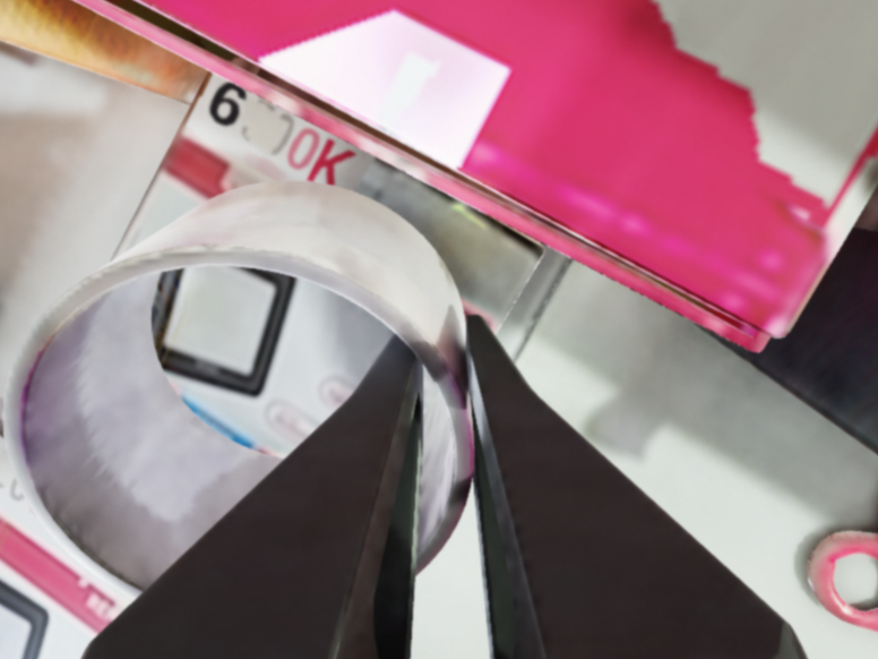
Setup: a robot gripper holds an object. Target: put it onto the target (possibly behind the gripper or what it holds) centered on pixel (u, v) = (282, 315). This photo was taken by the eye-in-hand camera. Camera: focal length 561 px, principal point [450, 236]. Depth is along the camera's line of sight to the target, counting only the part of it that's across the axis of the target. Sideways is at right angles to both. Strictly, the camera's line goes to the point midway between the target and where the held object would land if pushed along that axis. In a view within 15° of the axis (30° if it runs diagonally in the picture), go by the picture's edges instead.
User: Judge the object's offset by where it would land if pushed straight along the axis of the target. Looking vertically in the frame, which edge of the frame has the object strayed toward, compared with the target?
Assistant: The bottom edge
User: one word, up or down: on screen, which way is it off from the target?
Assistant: down
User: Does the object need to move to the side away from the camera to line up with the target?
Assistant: Yes
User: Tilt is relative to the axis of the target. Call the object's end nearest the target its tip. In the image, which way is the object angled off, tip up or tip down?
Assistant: Tip up
